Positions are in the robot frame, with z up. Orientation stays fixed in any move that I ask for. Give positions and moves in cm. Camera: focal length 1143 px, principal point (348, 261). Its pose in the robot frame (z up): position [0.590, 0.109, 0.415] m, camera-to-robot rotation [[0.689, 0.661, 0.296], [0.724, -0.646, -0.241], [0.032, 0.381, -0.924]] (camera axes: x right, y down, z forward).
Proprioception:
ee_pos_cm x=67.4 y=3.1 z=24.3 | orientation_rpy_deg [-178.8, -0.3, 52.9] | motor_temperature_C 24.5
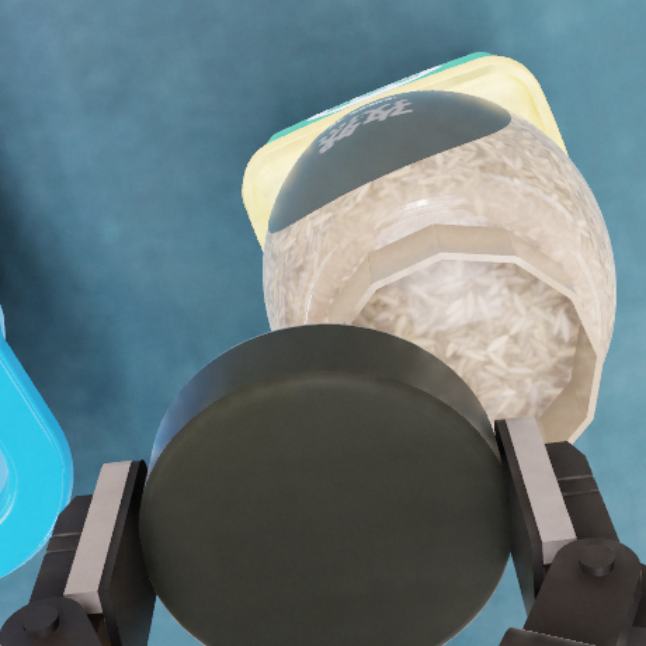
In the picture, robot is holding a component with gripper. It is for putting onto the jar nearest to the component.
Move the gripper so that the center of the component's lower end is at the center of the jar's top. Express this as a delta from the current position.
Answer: x=1.5 y=2.5 z=-2.4
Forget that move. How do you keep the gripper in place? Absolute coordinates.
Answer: x=67.4 y=3.1 z=24.3
